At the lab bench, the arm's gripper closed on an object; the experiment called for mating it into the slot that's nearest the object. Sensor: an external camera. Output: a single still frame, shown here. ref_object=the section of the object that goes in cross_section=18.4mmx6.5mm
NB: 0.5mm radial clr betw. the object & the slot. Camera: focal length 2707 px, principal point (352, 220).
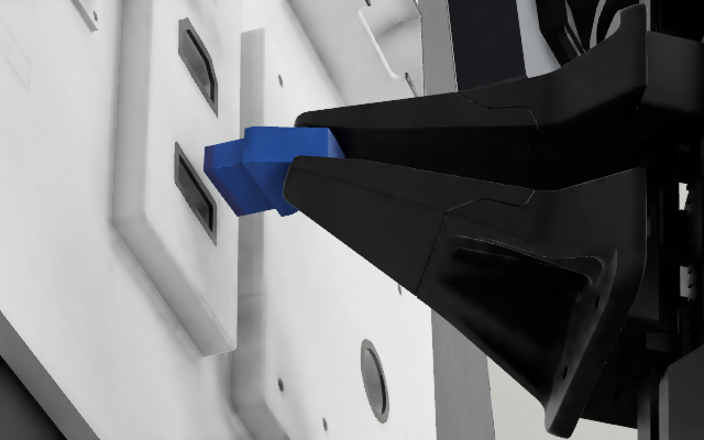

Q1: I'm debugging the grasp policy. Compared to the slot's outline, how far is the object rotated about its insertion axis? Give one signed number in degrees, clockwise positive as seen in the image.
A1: -3.6°

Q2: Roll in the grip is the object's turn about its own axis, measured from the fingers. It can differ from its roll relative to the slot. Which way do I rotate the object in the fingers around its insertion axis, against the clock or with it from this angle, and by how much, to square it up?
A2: With the clock, 8.5°

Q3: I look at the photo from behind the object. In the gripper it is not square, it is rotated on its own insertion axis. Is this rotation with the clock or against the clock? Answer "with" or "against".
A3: against

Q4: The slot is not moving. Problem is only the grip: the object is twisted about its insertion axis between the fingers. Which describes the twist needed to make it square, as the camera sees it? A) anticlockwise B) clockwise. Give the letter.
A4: B

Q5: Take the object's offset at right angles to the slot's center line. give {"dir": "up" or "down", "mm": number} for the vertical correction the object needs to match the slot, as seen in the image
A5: {"dir": "down", "mm": 1.1}

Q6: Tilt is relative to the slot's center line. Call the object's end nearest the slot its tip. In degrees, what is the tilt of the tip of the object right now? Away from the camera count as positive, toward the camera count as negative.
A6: +2.9°

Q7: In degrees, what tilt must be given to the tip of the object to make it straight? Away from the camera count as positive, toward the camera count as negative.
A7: -2.9°

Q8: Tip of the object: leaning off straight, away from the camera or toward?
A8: Away

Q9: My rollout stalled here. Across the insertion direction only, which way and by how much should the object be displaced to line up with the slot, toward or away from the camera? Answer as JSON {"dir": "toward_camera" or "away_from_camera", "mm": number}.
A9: {"dir": "toward_camera", "mm": 3.5}

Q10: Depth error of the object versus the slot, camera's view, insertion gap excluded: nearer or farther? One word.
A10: farther

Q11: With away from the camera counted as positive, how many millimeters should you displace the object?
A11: -3.5 mm
